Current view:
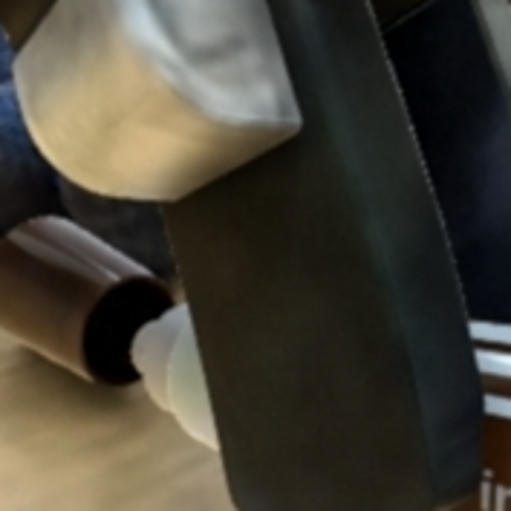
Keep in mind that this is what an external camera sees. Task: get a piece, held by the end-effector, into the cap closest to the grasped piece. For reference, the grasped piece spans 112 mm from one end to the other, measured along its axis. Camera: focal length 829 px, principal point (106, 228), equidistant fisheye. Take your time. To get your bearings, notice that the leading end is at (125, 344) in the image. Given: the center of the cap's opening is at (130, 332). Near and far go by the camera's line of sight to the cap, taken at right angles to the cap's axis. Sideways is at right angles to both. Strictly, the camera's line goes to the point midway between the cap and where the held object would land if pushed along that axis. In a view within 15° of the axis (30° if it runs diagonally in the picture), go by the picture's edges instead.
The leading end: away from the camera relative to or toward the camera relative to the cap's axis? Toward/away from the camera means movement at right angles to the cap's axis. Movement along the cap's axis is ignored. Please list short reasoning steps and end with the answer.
Leading end at (125, 344), cap at (130, 332)
Gap along the axis ≈ 1.8 mm
Pushed straight in, it lands at (116, 339)
Its miss has a component of 8.3 px toward the camera
Scale that way ≈ 5.99 px/mm
Offset = 8.3 / 5.99 = 1.4 mm
=> toward
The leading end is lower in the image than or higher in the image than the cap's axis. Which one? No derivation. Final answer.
lower
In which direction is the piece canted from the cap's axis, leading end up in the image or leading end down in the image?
down
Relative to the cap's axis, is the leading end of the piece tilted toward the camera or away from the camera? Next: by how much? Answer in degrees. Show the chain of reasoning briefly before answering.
If it were straight, the piece would be seen about 42° from end-on
It's seen about 32° from end-on
Its rear end leans 42 - 32 = 10° toward the camera, so its leading end points away from the camera
=> 10° away
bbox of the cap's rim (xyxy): [83, 279, 174, 383]
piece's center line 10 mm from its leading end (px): (170, 357)
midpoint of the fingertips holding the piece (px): (438, 461)
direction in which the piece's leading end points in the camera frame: [-0.49, -0.03, 0.87]
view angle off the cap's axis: 42°
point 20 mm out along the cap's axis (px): (237, 393)
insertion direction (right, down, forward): [-0.55, -0.24, 0.80]
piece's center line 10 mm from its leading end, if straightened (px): (175, 374)
